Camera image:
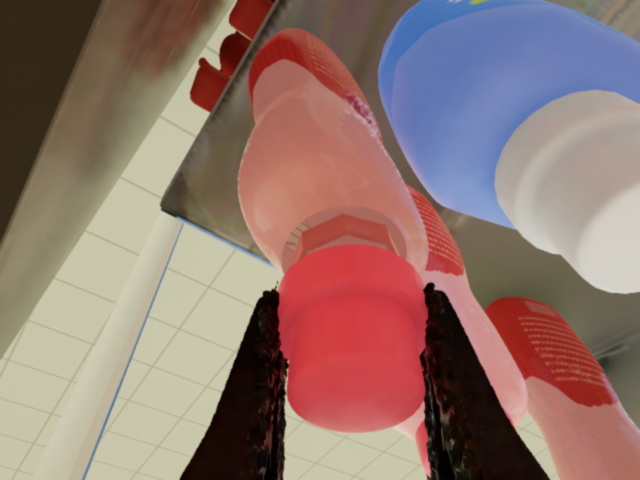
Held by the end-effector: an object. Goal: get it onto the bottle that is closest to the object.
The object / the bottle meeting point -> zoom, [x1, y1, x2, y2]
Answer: [220, 170, 480, 430]
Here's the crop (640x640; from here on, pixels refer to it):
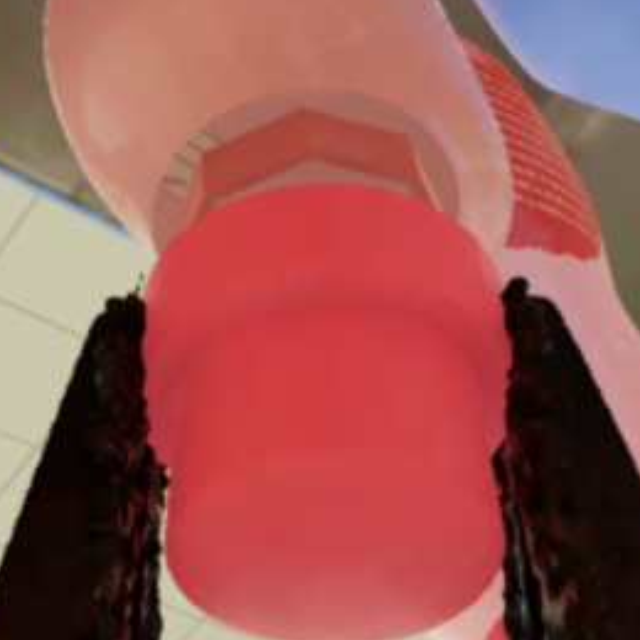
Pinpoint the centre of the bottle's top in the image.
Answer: (314, 269)
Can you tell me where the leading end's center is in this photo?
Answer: (322, 326)
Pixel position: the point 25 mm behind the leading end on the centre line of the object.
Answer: (333, 543)
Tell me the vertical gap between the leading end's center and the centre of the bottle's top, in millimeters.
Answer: 8.9 mm
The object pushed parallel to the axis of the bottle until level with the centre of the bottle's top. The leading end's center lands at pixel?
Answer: (311, 270)
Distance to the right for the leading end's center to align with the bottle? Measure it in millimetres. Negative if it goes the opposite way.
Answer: 0.3
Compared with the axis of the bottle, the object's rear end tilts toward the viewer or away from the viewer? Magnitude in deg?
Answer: away, 3.2 deg
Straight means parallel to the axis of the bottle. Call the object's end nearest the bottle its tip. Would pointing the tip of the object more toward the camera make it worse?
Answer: Yes
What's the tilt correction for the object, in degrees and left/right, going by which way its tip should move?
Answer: 5.2° left
